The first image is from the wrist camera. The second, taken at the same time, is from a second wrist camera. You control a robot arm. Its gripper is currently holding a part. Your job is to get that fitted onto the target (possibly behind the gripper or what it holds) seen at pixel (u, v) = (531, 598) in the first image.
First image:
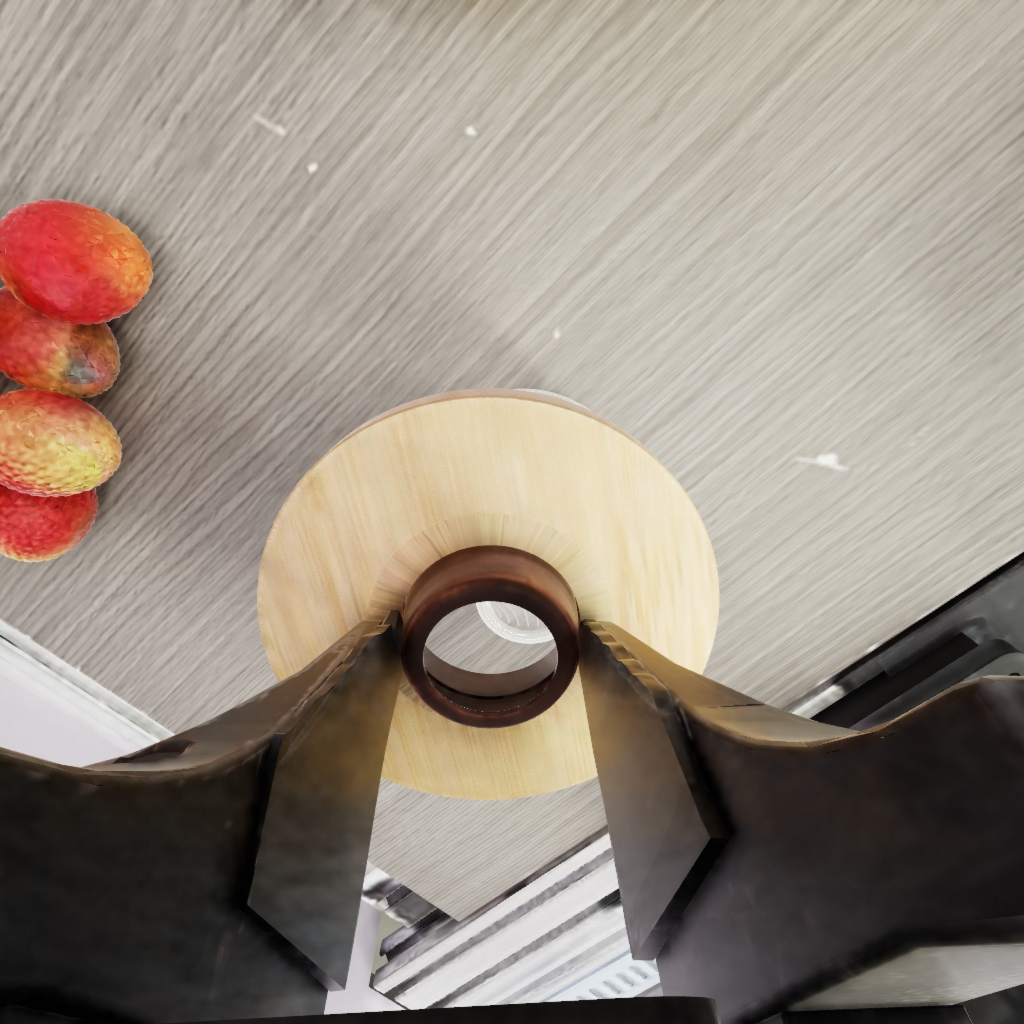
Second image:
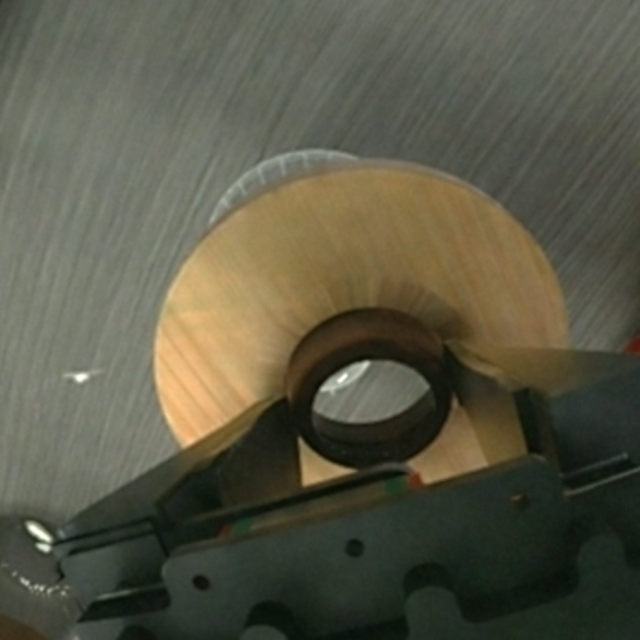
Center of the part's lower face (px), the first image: (491, 603)
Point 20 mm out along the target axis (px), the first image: (535, 637)
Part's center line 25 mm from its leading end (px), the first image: (490, 655)
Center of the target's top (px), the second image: (321, 346)
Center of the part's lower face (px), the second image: (363, 359)
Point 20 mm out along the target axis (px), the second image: (323, 380)
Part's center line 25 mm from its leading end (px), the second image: (373, 408)
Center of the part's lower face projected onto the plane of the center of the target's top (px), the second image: (360, 345)
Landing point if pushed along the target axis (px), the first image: (491, 588)

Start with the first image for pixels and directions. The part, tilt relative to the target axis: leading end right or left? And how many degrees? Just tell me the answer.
0°

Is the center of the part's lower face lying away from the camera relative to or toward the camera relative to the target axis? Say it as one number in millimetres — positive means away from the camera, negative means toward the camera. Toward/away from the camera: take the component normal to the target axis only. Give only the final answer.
-4.1

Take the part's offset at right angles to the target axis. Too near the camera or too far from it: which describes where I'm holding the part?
Too near the camera.

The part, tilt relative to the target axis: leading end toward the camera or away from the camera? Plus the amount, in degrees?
Away, 2°

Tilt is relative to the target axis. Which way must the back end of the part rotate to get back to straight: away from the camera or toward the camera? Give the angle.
Away from the camera, 2°
